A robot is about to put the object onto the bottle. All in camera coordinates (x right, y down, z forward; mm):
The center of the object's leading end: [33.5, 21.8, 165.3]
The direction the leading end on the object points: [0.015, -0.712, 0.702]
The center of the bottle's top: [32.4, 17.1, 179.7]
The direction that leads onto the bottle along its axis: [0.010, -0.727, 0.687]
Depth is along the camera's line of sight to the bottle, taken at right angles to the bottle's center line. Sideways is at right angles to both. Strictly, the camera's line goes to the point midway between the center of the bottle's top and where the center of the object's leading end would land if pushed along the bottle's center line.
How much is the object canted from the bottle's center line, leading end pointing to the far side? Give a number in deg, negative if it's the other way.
+1
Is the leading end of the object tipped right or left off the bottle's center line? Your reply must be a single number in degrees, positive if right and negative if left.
0
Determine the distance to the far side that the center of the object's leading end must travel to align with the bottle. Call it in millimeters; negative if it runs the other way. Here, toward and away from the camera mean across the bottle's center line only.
+6.7
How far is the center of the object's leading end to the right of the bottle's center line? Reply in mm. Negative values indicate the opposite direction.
+2.8
